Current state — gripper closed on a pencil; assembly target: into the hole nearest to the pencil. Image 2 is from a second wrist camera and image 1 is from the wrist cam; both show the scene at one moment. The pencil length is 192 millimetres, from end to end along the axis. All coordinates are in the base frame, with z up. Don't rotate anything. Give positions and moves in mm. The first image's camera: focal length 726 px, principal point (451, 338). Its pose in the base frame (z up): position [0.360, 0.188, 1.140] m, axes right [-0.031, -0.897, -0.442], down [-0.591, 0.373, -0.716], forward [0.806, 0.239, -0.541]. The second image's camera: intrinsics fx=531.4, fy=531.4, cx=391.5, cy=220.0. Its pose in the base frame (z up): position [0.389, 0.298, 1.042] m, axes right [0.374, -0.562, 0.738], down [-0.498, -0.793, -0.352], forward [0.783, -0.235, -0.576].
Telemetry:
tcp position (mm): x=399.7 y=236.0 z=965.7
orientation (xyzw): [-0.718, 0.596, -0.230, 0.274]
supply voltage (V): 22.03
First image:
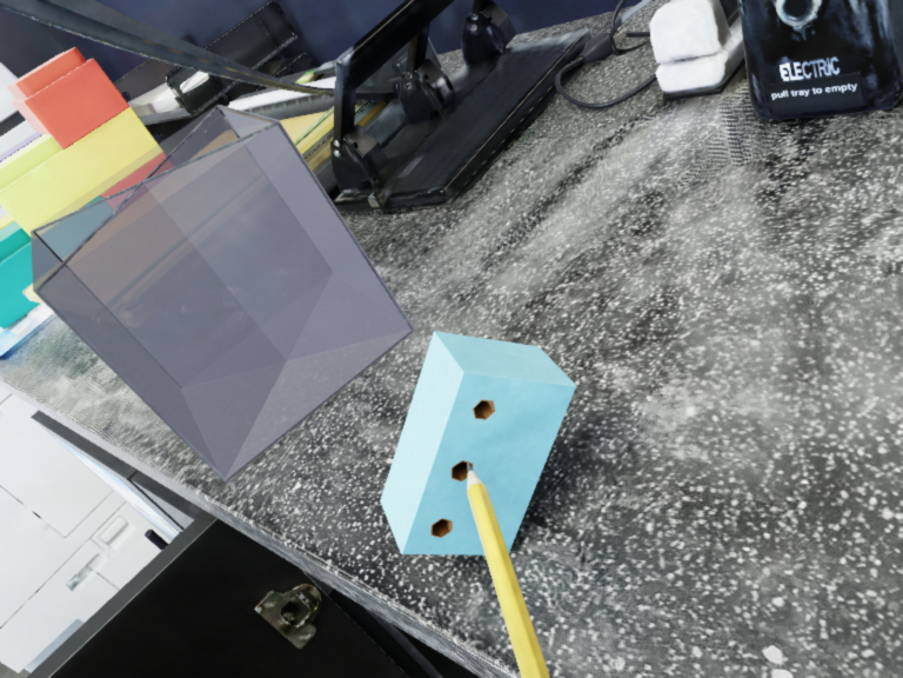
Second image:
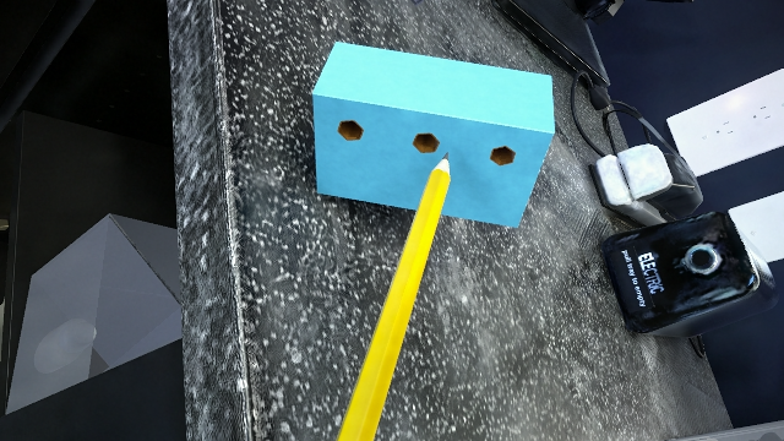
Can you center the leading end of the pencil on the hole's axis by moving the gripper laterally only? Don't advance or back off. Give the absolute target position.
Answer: x=398.4 y=239.5 z=958.3
